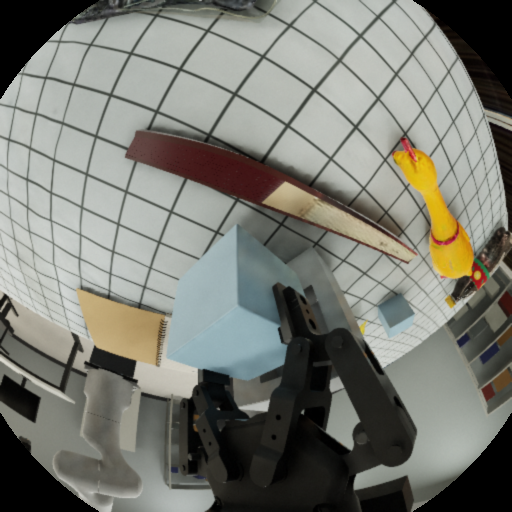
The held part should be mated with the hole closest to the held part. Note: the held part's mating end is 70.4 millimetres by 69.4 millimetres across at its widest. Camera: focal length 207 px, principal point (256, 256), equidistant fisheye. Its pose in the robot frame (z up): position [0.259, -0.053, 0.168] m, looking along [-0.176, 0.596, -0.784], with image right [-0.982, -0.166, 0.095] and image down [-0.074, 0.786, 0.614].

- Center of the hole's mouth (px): (287, 334)
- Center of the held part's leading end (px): (273, 327)
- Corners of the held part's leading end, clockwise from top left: (241, 314), (297, 273), (324, 344), (247, 381)
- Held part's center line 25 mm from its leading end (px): (251, 316)
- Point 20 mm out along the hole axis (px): (274, 326)
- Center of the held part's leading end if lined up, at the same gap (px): (274, 326)
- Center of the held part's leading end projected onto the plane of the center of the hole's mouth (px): (287, 334)

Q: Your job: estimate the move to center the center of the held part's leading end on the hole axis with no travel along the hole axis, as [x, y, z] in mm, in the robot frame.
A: [-0.3, -0.4, -0.5]

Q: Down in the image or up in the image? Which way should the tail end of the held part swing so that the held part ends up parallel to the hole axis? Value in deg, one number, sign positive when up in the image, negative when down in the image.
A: 3

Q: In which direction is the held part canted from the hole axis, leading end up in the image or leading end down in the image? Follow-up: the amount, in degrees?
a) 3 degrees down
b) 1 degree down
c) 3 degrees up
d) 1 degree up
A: c

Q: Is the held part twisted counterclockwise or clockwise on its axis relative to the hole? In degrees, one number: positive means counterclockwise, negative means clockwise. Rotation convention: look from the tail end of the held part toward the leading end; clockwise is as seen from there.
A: 2

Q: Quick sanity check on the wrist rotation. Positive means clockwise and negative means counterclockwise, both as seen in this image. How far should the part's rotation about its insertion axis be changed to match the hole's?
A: 2°

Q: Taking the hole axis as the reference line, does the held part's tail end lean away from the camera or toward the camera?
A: Away

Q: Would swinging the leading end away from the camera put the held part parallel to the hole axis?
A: Yes
